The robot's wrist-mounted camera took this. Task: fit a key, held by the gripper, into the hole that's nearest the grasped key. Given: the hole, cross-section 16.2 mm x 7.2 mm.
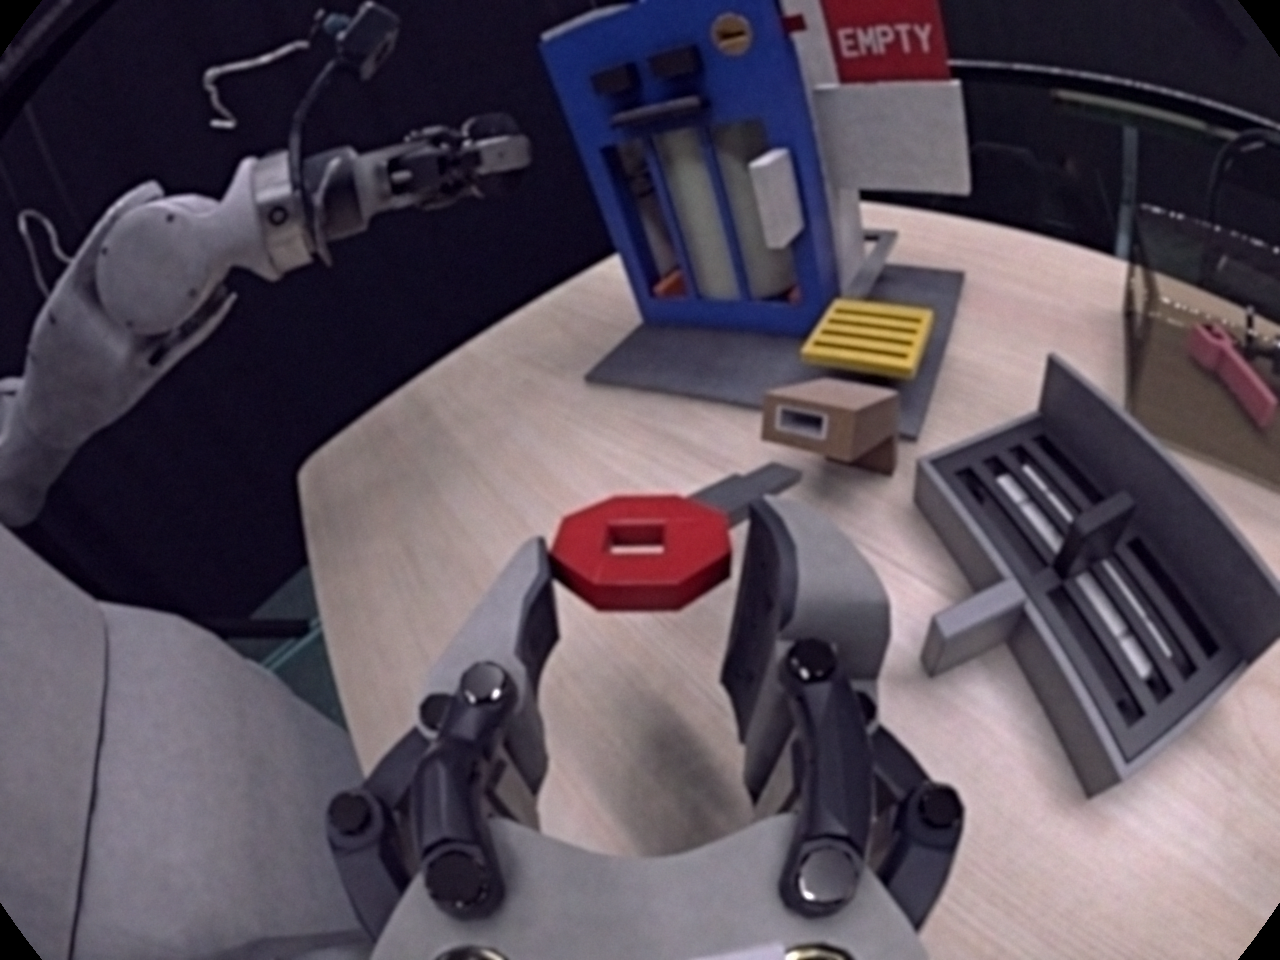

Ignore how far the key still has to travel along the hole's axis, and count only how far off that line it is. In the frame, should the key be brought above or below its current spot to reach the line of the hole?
Above
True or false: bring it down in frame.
False
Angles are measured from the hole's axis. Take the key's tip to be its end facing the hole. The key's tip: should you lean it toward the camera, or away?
away
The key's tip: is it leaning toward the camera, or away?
toward
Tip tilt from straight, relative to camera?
8° toward the camera.
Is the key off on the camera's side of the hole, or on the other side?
the other side
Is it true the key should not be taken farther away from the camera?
Yes
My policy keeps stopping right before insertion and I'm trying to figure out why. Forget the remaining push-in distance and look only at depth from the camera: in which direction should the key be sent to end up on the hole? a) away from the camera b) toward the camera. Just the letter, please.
b
